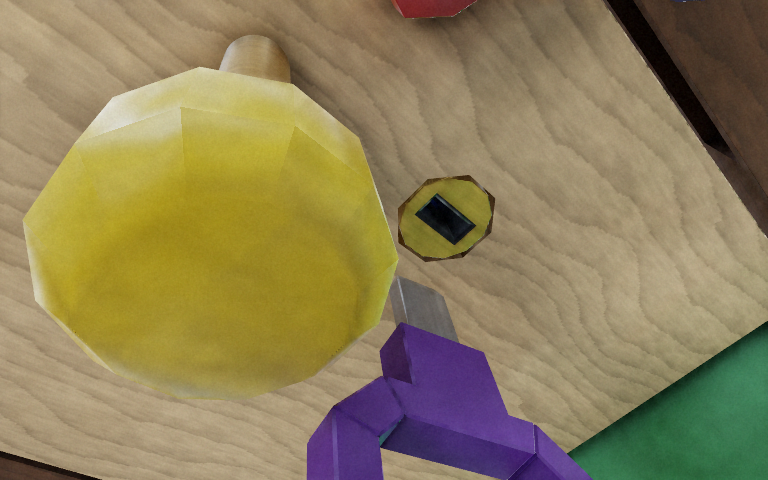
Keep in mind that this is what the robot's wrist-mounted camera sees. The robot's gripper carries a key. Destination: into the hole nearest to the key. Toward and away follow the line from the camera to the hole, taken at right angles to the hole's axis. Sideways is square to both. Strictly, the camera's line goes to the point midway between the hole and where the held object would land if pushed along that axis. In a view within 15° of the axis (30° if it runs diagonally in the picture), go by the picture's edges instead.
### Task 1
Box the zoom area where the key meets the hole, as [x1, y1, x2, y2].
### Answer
[150, 90, 540, 480]
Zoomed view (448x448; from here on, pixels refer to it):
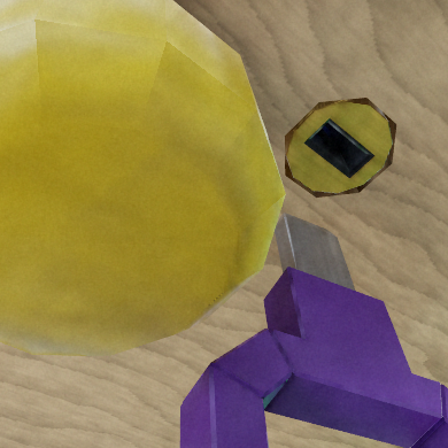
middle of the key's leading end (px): (303, 224)
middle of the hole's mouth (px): (339, 150)
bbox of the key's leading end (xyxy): [274, 207, 332, 239]
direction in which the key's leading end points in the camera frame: [-0.12, -0.53, 0.84]
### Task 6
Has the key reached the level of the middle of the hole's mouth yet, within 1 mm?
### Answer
no
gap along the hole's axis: 18 mm
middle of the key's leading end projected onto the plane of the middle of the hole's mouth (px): (280, 155)
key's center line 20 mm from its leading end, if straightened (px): (341, 335)
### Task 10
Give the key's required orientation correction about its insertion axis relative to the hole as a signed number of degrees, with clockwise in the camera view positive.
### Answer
15°
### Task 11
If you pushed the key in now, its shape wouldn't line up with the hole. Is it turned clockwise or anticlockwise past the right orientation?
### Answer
It's turned anticlockwise past it.
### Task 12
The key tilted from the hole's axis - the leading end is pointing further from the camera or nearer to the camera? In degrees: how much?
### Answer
4° further
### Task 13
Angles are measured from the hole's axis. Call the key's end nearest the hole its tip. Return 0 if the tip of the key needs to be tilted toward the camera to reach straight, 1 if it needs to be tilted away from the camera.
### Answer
0
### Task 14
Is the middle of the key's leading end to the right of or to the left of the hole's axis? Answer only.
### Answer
left
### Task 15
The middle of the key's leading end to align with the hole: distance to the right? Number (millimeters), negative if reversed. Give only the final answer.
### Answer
10
